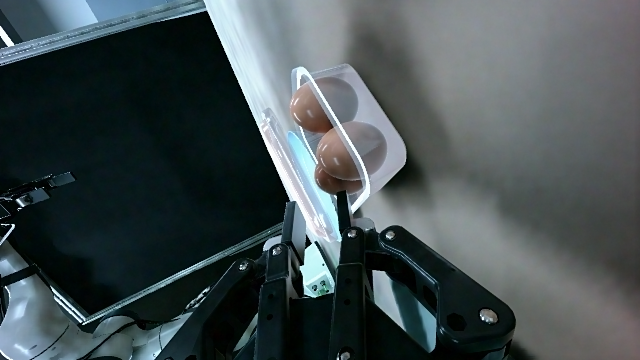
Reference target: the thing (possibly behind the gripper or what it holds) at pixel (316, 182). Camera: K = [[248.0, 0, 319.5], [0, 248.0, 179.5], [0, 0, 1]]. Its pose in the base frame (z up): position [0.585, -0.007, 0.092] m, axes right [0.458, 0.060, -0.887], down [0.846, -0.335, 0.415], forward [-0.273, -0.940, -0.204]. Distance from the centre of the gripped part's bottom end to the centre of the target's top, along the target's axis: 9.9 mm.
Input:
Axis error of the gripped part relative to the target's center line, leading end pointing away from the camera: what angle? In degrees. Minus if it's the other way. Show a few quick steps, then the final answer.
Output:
If it were straight, the gripped part would be seen about 82° from end-on
It's seen about 85° from end-on
Its back end leans 85 - 82 = 3° away from the camera, so its leading end points toward the camera
Answer: -3
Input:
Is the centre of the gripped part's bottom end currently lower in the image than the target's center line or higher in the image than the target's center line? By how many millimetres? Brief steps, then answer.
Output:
Leading end at [301, 178], target at [316, 182]
Gap along the axis ≈ 9.9 mm
Pushed straight on, it lands at [312, 173]
Its miss has a component of 9.3 px up in the image
Scale that way ≈ 1.22 px/mm
Offset = 9.3 / 1.22 = 7.6 mm
Answer: 7.6 mm higher
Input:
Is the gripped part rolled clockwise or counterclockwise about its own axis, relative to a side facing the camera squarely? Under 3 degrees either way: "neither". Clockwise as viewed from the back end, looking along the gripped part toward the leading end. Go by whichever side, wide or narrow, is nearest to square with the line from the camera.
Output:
Counterclockwise
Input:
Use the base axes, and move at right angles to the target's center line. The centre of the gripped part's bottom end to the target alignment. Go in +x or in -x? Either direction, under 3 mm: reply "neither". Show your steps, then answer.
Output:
Move down in the image ≈ 7.7 mm, along [0.96, -0.30, 0.00]
Move away from the camera ≈ -0.3 mm, along [-0.30, -0.96, 0.00]
x: 7.7 × 0.96 + -0.3 × -0.3 = 7.5 mm
Answer: +x
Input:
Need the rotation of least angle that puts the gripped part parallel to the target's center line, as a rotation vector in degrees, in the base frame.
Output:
[-4, -2, 0]
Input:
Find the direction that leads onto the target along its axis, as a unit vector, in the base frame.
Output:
[0.00, 0.00, -1.00]
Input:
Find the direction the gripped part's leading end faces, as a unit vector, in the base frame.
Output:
[-0.03, 0.06, -1.00]
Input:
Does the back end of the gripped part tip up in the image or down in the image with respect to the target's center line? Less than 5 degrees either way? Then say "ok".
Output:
ok
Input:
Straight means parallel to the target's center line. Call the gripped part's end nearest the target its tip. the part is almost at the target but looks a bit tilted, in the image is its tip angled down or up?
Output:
its tip is angled up.
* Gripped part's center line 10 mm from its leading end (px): [290, 184]
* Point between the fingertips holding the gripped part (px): [320, 208]
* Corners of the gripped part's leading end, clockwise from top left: [265, 95], [343, 243], [323, 230], [276, 140]
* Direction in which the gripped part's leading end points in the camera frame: [0.88, -0.46, 0.15]
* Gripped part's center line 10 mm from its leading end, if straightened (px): [290, 183]
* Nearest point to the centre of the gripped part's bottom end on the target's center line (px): [305, 187]
